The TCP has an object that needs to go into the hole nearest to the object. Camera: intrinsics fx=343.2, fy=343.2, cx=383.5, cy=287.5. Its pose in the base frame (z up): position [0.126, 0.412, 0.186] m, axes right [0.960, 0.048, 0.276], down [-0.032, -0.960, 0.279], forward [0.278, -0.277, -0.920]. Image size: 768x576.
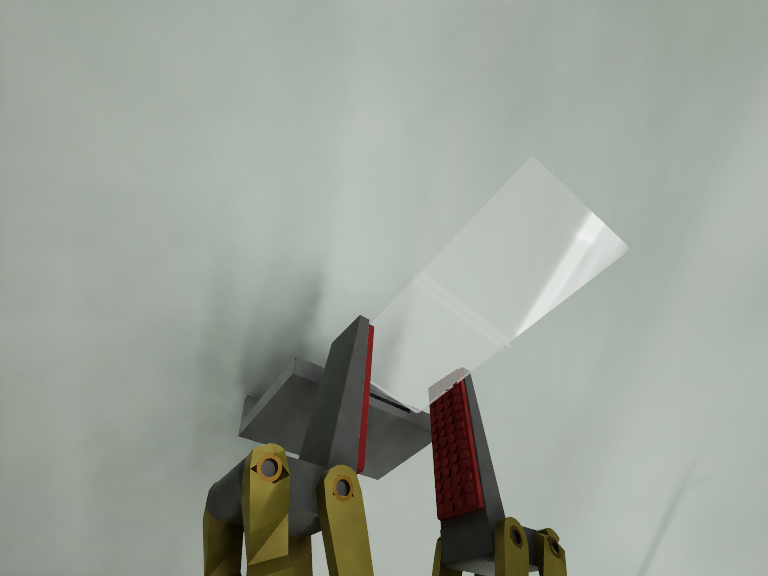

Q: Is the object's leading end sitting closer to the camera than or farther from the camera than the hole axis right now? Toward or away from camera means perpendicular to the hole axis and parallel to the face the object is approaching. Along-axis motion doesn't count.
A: closer
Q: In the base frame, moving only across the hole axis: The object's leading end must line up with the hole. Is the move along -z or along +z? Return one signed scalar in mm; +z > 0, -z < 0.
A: -0.8
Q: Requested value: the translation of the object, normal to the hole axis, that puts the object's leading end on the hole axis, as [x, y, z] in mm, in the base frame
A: [1.4, -0.4, -0.8]
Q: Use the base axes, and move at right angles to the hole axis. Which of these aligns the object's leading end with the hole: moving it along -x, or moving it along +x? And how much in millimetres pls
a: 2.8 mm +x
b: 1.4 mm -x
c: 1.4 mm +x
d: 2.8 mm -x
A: c
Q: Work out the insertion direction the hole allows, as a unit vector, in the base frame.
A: [-0.47, -0.79, -0.39]
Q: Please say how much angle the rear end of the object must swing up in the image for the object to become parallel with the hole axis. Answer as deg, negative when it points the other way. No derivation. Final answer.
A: +0.3
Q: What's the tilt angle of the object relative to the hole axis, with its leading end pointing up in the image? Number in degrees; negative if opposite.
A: +0.3
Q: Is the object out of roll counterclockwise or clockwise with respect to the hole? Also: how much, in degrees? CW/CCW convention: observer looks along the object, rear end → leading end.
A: clockwise, 11.8 degrees
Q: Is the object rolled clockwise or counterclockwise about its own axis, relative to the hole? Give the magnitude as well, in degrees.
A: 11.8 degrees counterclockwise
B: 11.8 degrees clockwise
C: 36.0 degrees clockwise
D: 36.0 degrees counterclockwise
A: B
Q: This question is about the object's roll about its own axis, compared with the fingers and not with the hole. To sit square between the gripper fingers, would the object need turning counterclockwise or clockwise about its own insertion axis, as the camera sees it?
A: Counterclockwise
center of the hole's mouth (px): [371, 394]
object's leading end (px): [378, 387]
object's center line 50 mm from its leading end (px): [452, 320]
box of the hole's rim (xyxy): [327, 374, 410, 413]
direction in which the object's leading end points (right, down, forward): [-0.61, 0.66, 0.44]
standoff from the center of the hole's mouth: 7.4 mm
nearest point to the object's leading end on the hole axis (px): [380, 386]
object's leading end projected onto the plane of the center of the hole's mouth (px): [369, 395]
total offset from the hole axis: 1.6 mm
